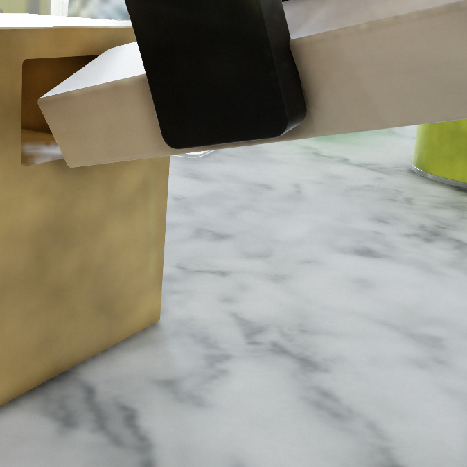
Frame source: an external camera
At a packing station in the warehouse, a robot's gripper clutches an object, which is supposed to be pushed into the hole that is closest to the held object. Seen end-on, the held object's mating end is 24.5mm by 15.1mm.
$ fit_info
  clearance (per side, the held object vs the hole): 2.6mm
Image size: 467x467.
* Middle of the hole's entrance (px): [74, 107]
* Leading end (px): [88, 106]
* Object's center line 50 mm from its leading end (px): [320, 59]
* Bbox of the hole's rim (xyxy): [20, 53, 121, 167]
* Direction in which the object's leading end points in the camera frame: [-0.75, 0.09, 0.66]
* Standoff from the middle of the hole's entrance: 4 mm
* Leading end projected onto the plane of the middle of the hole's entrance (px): [74, 104]
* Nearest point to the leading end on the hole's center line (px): [88, 109]
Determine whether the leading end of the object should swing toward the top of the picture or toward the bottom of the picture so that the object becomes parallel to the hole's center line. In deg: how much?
Up, 15°
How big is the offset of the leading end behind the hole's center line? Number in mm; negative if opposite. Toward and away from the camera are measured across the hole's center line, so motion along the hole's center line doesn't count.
0
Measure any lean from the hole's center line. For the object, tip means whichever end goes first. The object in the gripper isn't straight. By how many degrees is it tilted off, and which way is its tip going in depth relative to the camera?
6°, tip away from the camera
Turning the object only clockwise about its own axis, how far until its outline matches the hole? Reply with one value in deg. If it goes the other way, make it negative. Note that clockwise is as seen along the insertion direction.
+21
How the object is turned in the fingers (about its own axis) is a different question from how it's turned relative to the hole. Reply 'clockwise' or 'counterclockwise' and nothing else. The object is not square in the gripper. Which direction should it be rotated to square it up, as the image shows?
clockwise
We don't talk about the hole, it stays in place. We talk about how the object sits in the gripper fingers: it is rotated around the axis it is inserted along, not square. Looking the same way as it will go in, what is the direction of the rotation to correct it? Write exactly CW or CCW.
CW
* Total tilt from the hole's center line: 16°
